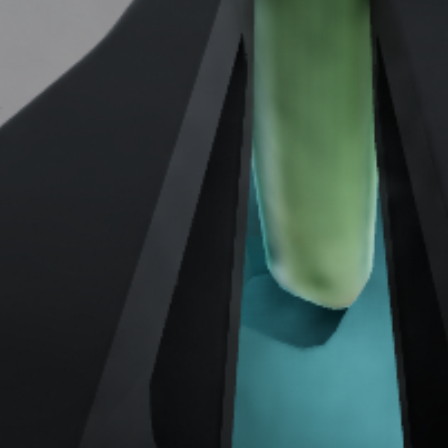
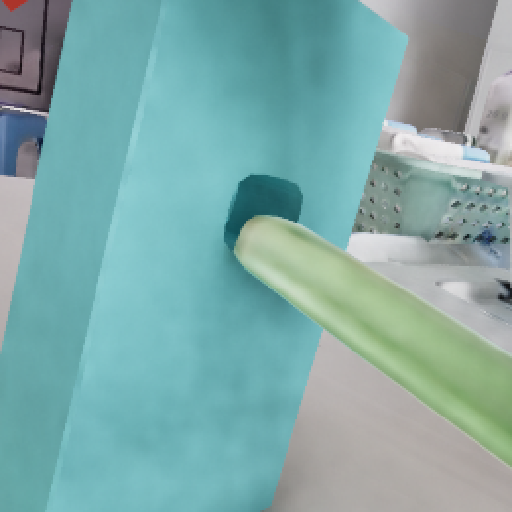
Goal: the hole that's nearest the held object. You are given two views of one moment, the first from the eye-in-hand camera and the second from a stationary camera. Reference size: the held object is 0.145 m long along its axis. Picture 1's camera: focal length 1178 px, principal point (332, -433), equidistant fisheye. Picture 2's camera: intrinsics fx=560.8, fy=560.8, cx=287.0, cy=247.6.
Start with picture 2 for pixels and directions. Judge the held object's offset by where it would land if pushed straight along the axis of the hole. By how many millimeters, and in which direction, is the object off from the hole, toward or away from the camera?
4.2 mm toward the camera

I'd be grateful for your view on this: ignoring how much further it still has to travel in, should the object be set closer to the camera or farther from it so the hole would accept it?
farther

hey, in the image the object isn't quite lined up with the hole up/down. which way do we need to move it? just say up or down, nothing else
up

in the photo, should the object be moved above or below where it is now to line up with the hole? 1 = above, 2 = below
1

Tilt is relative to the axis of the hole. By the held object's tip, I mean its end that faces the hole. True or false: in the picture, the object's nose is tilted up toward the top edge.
True

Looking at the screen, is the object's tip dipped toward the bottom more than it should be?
No

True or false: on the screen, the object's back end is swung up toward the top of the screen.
False

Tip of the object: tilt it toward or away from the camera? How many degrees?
Away, 7°

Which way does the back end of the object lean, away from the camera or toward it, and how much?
Away from the camera, 7 degrees.
